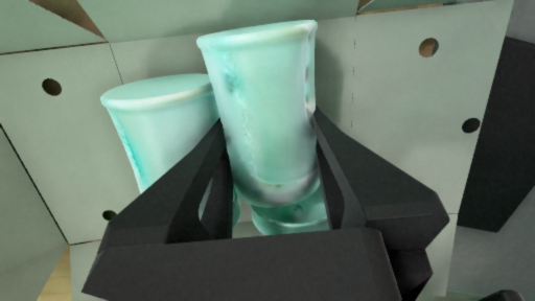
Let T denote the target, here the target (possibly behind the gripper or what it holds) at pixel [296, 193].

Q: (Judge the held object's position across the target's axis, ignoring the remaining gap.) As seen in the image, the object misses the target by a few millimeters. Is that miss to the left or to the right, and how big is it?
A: To the left, 9.6 mm

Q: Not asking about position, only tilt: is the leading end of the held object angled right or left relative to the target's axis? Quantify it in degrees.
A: right, 1 deg

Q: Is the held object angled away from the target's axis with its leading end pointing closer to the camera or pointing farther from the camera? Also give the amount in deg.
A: farther, 1 deg

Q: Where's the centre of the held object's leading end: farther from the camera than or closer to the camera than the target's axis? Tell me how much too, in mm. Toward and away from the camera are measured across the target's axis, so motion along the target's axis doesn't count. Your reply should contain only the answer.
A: farther, 2.7 mm

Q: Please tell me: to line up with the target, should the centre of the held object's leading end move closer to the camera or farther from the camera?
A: closer

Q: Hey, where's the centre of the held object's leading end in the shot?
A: (277, 179)

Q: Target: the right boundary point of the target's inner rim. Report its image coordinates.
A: (340, 189)

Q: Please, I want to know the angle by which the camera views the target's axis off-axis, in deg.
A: 54 deg

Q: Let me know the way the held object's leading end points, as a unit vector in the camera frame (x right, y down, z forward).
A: [0.13, 0.88, 0.46]

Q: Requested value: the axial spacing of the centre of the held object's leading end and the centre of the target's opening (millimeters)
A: 8.2 mm

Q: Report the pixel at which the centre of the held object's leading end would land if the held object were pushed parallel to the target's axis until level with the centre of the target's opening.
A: (278, 192)
